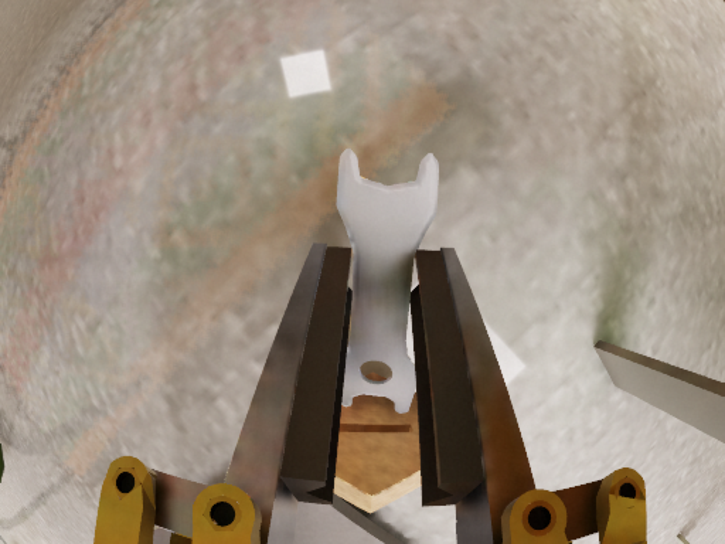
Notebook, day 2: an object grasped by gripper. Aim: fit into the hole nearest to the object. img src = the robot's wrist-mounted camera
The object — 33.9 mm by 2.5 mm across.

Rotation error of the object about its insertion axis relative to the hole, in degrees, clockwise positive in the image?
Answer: +7
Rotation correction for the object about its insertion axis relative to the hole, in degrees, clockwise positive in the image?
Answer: -7
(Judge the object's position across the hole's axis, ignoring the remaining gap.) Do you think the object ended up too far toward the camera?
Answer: No
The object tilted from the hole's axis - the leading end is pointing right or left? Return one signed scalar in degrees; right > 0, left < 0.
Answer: -1
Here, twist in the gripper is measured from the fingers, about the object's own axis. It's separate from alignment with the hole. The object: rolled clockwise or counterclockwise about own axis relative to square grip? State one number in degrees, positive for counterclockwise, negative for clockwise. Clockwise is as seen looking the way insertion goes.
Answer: -6
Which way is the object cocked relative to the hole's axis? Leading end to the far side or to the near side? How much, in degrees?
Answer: near side, 8°
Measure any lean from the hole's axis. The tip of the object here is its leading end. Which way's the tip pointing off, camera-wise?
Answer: Toward the camera.
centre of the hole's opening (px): (372, 428)
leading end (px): (373, 409)
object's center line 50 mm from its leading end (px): (379, 318)
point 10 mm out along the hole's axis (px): (373, 417)
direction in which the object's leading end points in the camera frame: [-0.03, 0.89, 0.46]
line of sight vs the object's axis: 39°
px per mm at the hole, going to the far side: 2.0
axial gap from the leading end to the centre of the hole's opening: 2.6 mm
